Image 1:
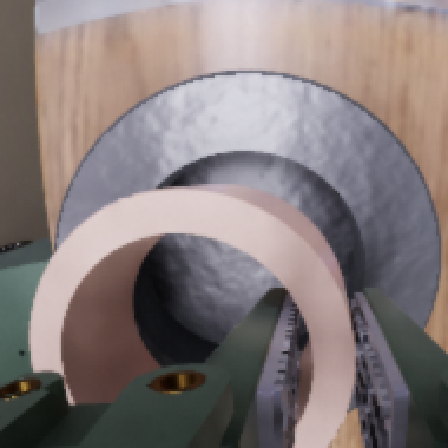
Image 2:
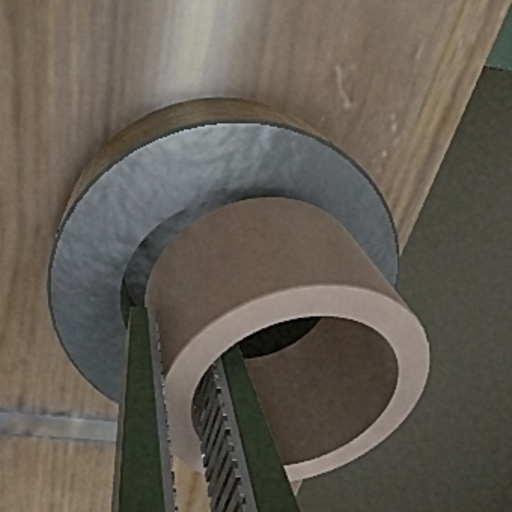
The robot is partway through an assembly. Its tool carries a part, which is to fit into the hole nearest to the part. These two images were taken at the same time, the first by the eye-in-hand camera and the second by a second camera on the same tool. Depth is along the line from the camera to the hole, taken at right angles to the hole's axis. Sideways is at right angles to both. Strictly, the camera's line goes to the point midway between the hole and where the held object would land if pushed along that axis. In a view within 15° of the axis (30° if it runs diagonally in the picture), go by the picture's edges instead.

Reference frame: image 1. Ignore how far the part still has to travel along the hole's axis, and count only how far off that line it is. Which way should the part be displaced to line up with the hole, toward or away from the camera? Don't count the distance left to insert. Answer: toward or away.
toward
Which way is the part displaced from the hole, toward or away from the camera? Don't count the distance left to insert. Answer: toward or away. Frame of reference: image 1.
away
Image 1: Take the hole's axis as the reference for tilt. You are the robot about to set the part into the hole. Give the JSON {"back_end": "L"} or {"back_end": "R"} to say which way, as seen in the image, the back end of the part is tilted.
{"back_end": "L"}
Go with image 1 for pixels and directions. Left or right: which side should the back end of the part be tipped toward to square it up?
Right
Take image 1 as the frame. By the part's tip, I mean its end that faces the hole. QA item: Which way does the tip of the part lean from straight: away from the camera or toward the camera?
The tip leans 3° away from the camera.
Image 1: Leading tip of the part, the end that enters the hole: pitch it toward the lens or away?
Toward the lens
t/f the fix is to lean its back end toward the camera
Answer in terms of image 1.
false
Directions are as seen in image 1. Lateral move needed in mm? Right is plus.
3.1 mm
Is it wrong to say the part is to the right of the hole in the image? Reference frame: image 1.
Yes
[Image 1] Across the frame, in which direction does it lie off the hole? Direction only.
left
